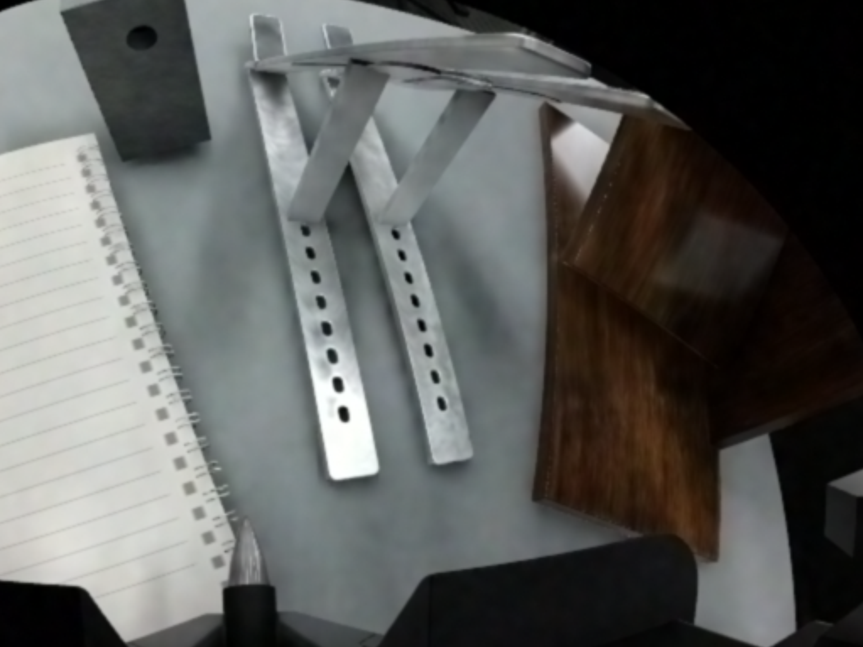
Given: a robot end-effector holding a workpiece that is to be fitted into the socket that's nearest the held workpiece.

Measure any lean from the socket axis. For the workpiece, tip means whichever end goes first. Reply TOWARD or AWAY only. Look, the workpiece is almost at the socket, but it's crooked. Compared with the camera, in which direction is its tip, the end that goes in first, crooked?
AWAY
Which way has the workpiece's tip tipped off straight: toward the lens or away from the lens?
Away from the lens, by 18°.
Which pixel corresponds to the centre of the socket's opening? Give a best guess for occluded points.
(141, 38)
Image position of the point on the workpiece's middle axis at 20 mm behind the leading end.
(249, 604)
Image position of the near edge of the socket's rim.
(139, 26)
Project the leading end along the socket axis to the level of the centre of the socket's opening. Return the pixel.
(149, 37)
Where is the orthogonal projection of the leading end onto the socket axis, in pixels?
(233, 518)
